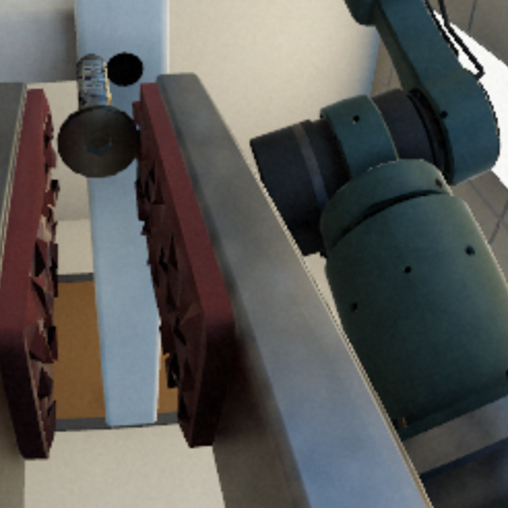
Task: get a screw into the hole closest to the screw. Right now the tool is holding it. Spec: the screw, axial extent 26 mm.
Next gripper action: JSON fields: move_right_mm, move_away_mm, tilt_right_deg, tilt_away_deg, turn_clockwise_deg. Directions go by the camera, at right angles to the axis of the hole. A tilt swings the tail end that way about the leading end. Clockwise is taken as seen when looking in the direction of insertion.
{"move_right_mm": 5.4, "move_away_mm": 2.2, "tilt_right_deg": -1, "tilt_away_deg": 5, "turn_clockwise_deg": 0}
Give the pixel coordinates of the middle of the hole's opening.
(124, 69)
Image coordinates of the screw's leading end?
(91, 66)
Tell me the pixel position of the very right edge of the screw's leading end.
(105, 64)
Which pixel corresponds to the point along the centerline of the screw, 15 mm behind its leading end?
(94, 106)
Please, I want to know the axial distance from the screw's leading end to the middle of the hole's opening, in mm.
1.6 mm
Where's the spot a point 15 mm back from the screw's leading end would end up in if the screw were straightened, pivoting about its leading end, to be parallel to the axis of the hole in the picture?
(94, 114)
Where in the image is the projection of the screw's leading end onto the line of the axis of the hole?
(125, 74)
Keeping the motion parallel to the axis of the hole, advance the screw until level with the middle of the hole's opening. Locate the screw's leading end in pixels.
(90, 62)
